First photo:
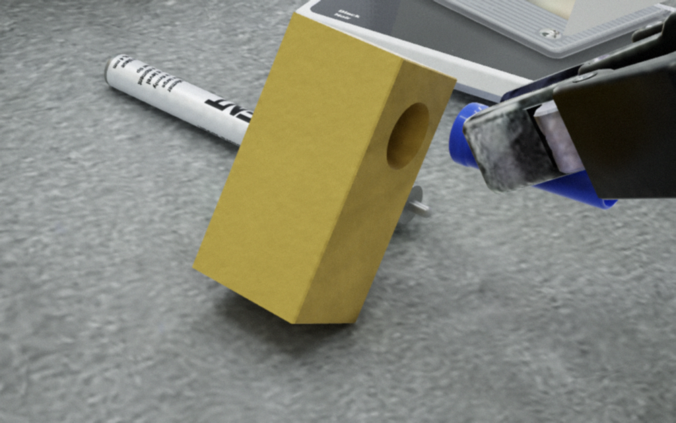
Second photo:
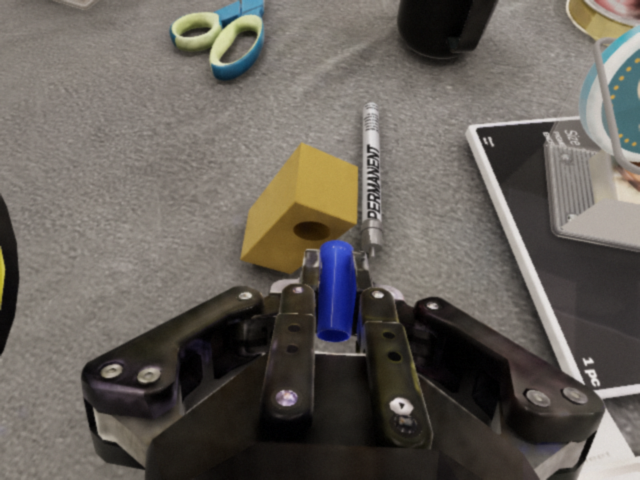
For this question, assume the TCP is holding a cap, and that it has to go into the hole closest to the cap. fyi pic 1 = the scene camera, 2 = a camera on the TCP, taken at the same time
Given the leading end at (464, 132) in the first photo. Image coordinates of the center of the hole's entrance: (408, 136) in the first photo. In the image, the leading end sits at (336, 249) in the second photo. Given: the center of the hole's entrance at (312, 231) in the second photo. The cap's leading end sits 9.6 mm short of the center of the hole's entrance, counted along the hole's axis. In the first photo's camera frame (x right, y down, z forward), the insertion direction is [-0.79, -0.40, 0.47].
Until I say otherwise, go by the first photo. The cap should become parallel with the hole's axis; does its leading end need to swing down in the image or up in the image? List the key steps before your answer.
Leading end at (464, 132)
30 mm back along its center line: (562, 163)
If it were straight, that would be at (560, 175)
The difference has a component of 11.0 px up in the image
At about 3.88 px/mm, that's 11.0 / 3.88 = 2.8 mm
Its rear end leans asin(2.8 / 30) = 5° that way, so its leading end points down in the image
Answer: Up
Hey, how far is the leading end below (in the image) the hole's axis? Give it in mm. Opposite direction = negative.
-7.1
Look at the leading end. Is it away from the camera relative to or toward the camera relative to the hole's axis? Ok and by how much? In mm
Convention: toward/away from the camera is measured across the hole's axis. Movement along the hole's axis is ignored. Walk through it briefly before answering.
The first photo: leading end at (464, 132), hole at (408, 136)
The second photo: leading end at (336, 249), hole at (312, 231)
Let g be the gap along the axis, d the offset away from the first photo's camera, and s the offset downward in the first photo
s ≈ -7.1 mm
In the first photo it looks 13.4 mm out along the axis: 0.89 g + 0.45 d + 0.01 s = 13.4
In the second photo it looks 12.9 mm across the axis (right is positive): 0.87 d - 0.5 s = 12.9
Solving: g = 9.7 mm, d = 10.7 mm
Answer: Away, 10.7 mm
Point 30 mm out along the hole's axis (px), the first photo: (503, 179)
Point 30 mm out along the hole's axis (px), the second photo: (307, 285)
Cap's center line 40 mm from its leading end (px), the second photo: (333, 324)
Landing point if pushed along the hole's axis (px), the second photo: (337, 232)
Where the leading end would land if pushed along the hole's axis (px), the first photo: (435, 119)
